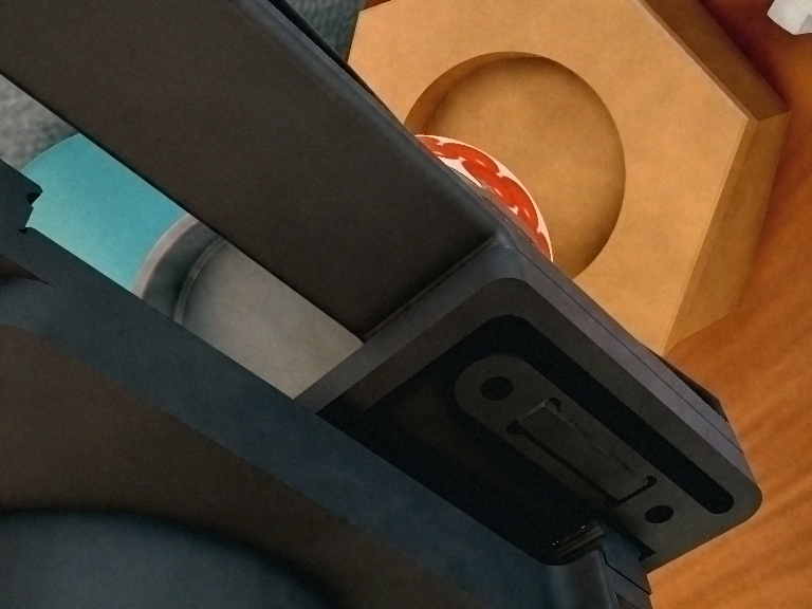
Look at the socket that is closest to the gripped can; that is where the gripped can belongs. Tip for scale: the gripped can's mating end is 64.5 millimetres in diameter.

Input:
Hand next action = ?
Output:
Tilt the gripped can's back end 8° up in the image and 8° away from the camera, pivoting on its leading end. Move the gripped can 18.7 mm up in the image and 12.4 mm towards the camera. Then push it straight in.
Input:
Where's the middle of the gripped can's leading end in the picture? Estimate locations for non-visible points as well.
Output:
(424, 264)
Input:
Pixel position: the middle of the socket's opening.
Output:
(502, 178)
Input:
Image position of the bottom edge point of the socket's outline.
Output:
(522, 299)
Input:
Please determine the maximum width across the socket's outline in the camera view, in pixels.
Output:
248 px
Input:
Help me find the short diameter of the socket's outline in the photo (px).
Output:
232 px
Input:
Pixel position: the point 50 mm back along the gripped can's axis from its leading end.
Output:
(358, 322)
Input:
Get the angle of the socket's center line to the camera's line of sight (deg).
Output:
20°
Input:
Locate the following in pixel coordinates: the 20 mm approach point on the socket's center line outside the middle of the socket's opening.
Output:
(474, 180)
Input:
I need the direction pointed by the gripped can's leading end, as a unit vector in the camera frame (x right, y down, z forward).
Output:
[0.29, -0.27, 0.92]
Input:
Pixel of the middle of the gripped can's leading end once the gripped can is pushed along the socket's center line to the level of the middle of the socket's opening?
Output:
(472, 252)
